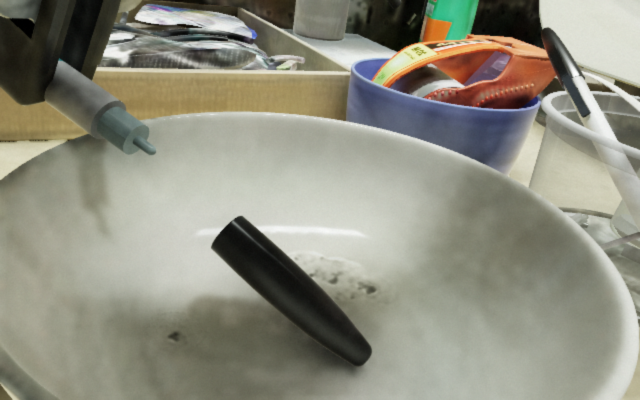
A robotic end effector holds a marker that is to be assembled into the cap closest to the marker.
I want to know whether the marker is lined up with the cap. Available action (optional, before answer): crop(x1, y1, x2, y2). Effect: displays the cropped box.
crop(40, 40, 290, 290)
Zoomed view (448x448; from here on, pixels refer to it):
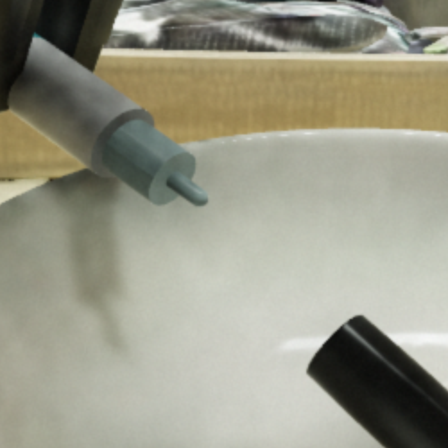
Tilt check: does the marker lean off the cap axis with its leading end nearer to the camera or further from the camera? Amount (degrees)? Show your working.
Leading end at [206, 202]
30 mm back along its center line: [59, 98]
If it were straight, that would be at [66, 75]
The difference has a component of 10.4 px further from the camera
At about 3.92 px/mm, that's 10.4 / 3.92 = 2.7 mm
Its back end leans asin(2.7 / 30) = 5° that way, so its leading end points nearer to the camera
Final answer: nearer, 5 degrees
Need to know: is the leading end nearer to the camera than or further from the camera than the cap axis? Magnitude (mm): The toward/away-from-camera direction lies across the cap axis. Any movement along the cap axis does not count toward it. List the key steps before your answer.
Leading end at [206, 202], cap at [334, 343]
Gap along the axis ≈ 27.8 mm
Pushed straight in, it lands at [341, 325]
Its miss has a component of 6.7 px nearer to the camera
Scale that way ≈ 1.28 px/mm
Offset = 6.7 / 1.28 = 5.2 mm
Final answer: nearer, 5.2 mm
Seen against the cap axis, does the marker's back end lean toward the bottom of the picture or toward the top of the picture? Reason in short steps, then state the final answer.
Leading end at [206, 202]
30 mm back along its center line: [59, 98]
If it were straight, that would be at [66, 75]
The difference has a component of 21.2 px toward the bottom of the picture
At about 6.59 px/mm, that's 21.2 / 6.59 = 3.2 mm
Its back end leans asin(3.2 / 30) = 6° that way, so its leading end points toward the top of the picture
Final answer: down
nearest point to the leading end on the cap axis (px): [203, 224]
